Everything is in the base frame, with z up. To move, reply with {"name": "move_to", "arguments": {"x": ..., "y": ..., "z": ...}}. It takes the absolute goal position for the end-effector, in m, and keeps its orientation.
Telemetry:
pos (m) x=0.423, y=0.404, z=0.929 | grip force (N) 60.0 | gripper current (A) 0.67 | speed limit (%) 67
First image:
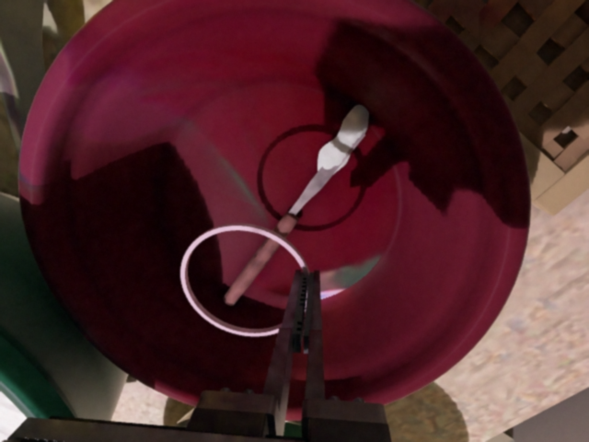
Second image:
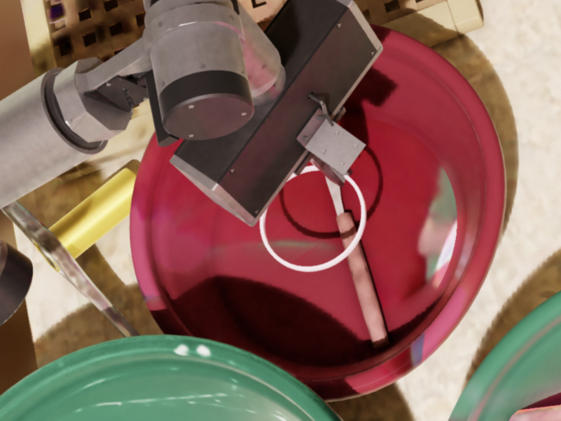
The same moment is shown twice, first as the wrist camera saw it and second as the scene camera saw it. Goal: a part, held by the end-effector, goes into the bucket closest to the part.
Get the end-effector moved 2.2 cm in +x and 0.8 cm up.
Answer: {"name": "move_to", "arguments": {"x": 0.445, "y": 0.404, "z": 0.937}}
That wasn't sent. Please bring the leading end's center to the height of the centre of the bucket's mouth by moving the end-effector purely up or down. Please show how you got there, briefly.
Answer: Now at x=0.423, y=0.404, z=0.929
Move by x=0.000, y=0.000, z=-0.004
x: 0.423 + 0.000 = 0.423
y: 0.404 + 0.000 = 0.404
z: 0.929 - 0.004 = 0.925
Answer: {"name": "move_to", "arguments": {"x": 0.423, "y": 0.404, "z": 0.925}}
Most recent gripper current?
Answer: 0.67 A
